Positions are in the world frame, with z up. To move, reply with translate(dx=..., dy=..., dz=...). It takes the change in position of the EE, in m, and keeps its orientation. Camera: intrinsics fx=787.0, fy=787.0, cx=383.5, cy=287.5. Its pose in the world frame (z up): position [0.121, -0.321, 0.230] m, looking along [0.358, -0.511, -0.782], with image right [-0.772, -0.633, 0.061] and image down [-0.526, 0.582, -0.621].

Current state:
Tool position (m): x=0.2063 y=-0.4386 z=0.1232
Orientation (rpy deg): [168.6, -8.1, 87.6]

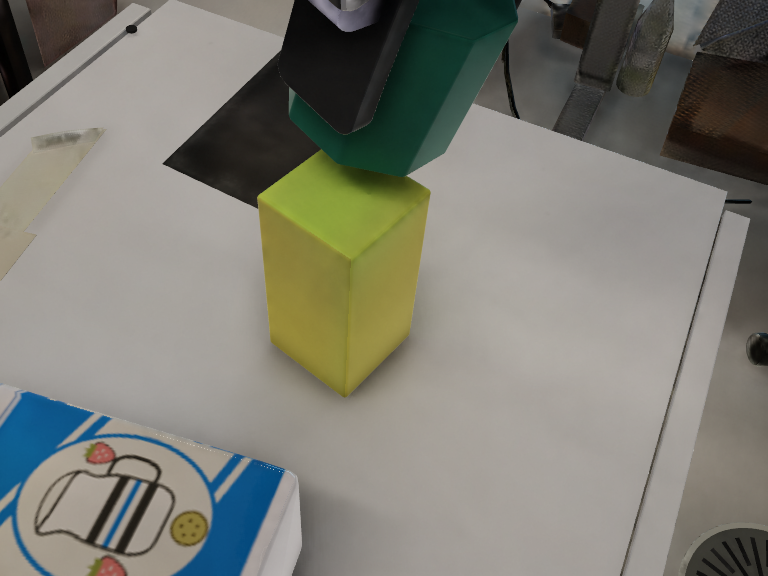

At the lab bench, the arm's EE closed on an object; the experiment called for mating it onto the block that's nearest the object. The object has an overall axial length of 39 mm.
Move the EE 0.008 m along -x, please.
translate(dx=-0.0080, dy=0.0000, dz=0.0000)
